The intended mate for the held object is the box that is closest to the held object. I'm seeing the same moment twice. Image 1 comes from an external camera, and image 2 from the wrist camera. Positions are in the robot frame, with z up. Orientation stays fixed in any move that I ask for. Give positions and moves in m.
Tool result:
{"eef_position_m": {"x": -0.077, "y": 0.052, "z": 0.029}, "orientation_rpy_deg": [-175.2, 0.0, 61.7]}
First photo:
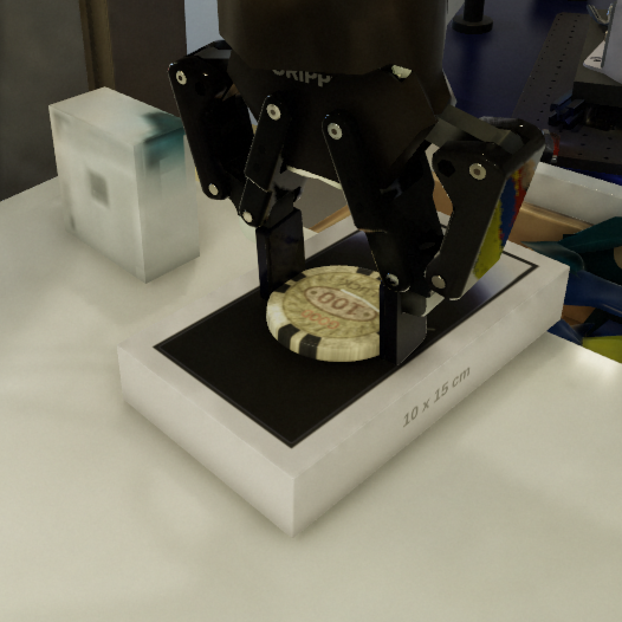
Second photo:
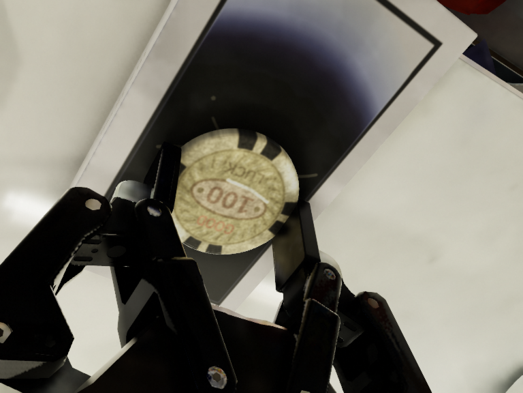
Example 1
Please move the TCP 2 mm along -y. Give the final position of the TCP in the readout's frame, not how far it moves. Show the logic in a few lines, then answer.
Now at {"x": -0.077, "y": 0.052, "z": 0.029}
Move by {"x": 0.000, "y": -0.002, "z": 0.000}
x: -0.077 + 0.000 = -0.077
y: 0.052 - 0.002 = 0.050
z: 0.029 + 0.000 = 0.029
=> {"x": -0.077, "y": 0.050, "z": 0.029}
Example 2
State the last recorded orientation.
[-175.2, 0.0, 61.7]
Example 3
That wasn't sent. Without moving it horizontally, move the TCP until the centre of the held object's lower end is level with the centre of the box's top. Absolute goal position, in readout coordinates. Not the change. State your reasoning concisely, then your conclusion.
Now at {"x": -0.077, "y": 0.052, "z": 0.029}
Move by {"x": 0.000, "y": 0.000, "z": -0.003}
x: -0.077 + 0.000 = -0.077
y: 0.052 + 0.000 = 0.052
z: 0.029 - 0.003 = 0.026
=> {"x": -0.077, "y": 0.052, "z": 0.026}
